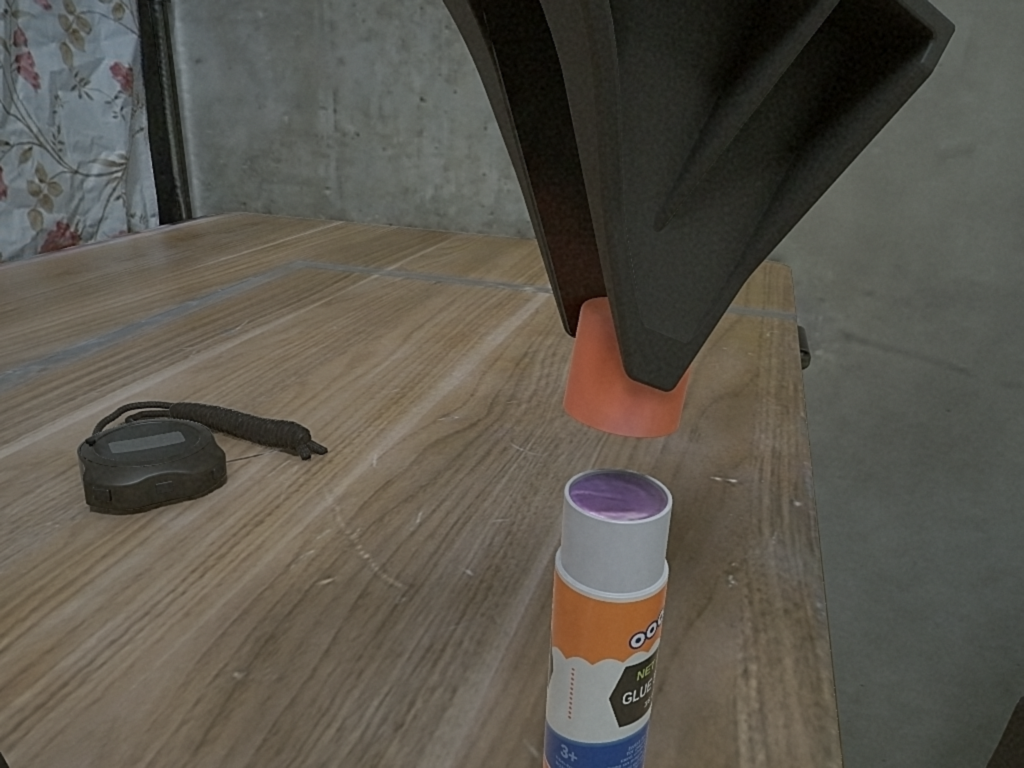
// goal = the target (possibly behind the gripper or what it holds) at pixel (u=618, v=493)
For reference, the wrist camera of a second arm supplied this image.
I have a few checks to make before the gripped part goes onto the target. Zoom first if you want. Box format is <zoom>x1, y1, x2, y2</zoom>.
<zoom>440, 320, 700, 580</zoom>
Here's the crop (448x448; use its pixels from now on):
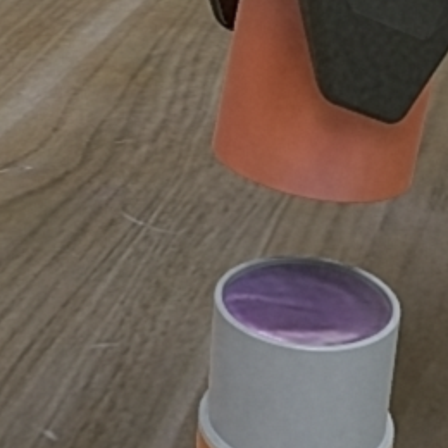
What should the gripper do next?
Swing the gripped part's top 5.5° left and 3.3° closer to the camera, pivoting on its leading end. Shift the gripped part 1.1 mm right and 9.9 mm closer to the camera. Then slide it straight on.
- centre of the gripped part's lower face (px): (311, 161)
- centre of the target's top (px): (306, 298)
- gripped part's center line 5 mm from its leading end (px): (317, 126)
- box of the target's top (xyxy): [214, 254, 401, 349]
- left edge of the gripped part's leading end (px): (212, 142)
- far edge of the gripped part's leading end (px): (313, 128)
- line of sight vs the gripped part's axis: 69.5°
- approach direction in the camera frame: [-0.03, 0.93, 0.38]
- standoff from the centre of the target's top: 15.5 mm
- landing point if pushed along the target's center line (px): (301, 262)
